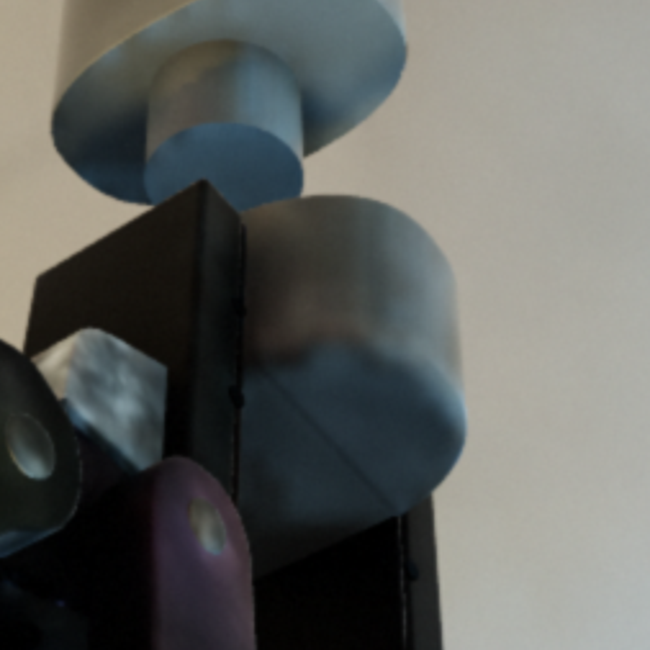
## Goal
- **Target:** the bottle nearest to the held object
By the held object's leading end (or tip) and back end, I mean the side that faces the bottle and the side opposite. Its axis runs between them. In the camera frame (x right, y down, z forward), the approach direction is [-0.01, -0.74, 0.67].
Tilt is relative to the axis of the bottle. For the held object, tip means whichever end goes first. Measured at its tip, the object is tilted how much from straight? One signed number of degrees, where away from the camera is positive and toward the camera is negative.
+8°
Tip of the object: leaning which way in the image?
Right
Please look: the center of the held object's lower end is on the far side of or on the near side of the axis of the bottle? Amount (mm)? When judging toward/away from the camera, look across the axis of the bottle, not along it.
near side, 2 mm
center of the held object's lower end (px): [244, 334]
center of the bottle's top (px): [224, 181]
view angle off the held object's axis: 42°
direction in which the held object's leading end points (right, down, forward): [0.04, -0.64, 0.77]
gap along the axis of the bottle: 24 mm
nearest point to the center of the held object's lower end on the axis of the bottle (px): [223, 346]
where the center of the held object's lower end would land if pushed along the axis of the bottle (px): [243, 169]
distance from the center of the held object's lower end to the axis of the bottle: 3 mm
